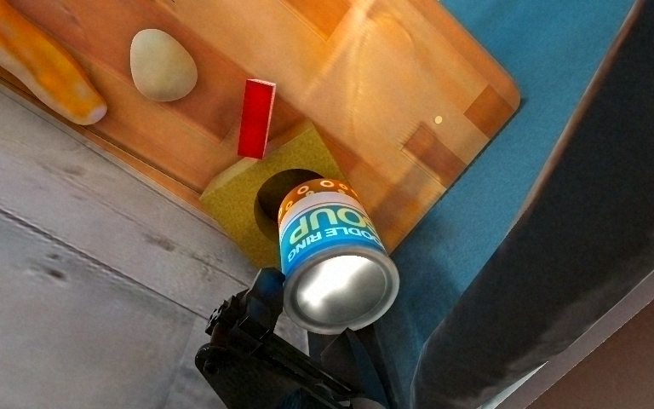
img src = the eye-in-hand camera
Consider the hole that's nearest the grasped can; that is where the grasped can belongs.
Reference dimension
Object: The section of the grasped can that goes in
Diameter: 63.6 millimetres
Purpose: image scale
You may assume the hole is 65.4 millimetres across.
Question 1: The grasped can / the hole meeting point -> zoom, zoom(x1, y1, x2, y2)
zoom(240, 140, 440, 340)
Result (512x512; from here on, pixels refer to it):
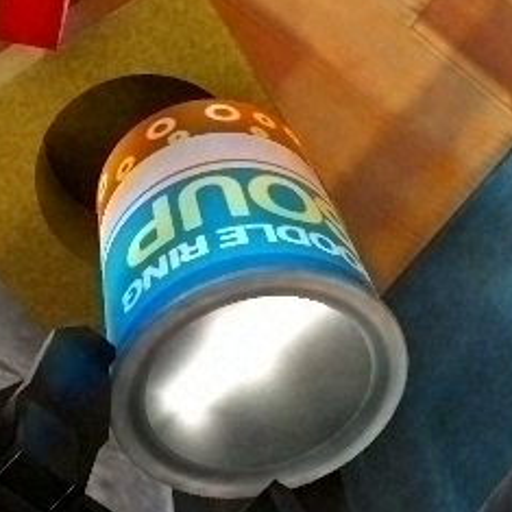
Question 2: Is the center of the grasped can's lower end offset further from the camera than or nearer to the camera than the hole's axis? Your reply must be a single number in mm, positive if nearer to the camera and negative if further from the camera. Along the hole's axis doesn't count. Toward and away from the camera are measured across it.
-5.7
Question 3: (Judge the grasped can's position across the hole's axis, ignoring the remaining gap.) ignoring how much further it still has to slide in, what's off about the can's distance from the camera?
it's too far
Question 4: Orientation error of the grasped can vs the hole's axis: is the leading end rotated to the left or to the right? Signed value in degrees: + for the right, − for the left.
-0.9
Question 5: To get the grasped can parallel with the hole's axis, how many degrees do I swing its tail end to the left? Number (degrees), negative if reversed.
0.9
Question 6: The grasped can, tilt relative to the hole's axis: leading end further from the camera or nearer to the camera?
nearer
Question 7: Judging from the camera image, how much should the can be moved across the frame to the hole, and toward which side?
16.5 mm toward the left
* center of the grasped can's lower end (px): (205, 196)
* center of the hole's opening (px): (146, 180)
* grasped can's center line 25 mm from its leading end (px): (219, 245)
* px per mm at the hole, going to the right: 3.3
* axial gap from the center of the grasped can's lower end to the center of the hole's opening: 7.9 mm
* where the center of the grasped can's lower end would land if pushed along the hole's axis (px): (203, 186)
